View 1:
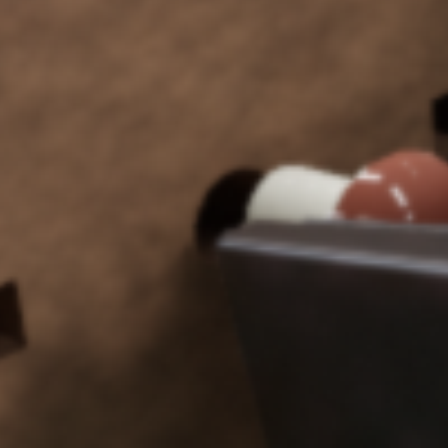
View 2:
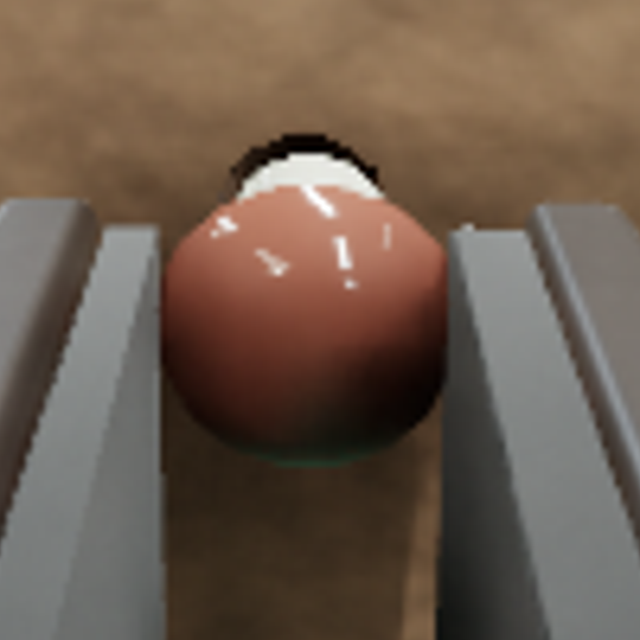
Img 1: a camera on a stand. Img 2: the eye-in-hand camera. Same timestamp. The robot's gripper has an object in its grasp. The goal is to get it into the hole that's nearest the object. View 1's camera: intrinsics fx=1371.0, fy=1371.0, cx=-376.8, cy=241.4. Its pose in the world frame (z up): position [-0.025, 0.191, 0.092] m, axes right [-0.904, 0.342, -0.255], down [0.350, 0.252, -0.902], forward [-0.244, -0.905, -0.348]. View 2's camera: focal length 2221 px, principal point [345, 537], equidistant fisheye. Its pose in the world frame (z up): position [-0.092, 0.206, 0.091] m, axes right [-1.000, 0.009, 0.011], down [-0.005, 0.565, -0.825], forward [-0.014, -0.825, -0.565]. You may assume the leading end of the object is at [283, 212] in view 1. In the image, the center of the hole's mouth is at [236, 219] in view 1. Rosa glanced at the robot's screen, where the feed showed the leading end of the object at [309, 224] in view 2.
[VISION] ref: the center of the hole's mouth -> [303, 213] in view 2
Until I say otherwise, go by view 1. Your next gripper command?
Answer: Shift the object 1.4 mm toward the bottom of the picture and 0.6 mm away from the viewer. Then guide it straight in.
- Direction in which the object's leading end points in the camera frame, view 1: [-0.35, -0.25, 0.90]
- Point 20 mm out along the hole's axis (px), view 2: [299, 445]
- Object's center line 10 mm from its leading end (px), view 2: [309, 336]
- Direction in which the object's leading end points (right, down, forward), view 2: [-0.01, -0.57, 0.82]
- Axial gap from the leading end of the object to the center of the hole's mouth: 4.3 mm
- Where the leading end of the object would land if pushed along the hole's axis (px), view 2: [310, 183]
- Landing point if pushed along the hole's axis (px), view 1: [238, 199]
